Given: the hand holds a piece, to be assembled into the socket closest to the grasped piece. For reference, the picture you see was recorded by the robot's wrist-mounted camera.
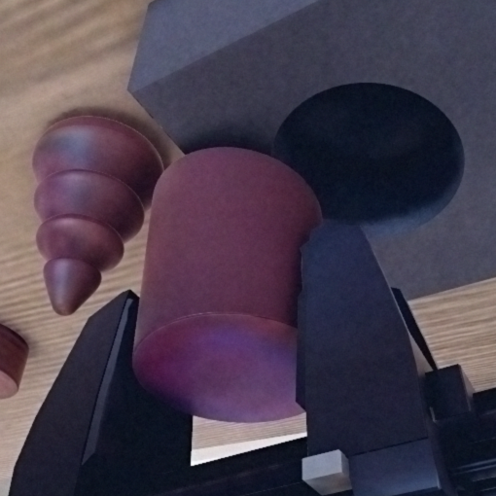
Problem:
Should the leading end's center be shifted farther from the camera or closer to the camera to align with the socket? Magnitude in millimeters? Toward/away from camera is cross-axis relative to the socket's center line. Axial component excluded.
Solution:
8 mm closer
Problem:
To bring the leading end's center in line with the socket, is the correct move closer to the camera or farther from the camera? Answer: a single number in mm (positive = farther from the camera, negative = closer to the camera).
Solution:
-8
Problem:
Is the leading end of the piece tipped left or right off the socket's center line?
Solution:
Left
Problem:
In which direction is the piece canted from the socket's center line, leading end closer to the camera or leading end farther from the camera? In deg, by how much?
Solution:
1° farther
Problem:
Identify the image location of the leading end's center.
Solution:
(239, 216)
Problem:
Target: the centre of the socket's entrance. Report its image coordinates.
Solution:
(367, 171)
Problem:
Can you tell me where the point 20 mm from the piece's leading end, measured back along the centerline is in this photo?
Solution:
(240, 288)
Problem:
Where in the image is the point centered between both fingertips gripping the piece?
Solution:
(243, 292)
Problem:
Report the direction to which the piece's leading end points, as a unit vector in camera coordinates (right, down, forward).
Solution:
[-0.05, -0.78, 0.63]
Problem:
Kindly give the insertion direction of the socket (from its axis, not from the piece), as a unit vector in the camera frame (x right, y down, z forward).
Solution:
[0.01, -0.80, 0.61]
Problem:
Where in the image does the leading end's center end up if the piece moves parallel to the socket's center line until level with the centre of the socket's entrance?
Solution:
(240, 199)
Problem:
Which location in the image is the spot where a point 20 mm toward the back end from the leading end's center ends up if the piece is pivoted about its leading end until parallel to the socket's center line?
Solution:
(234, 290)
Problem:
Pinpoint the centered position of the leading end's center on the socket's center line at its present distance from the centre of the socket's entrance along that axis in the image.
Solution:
(369, 188)
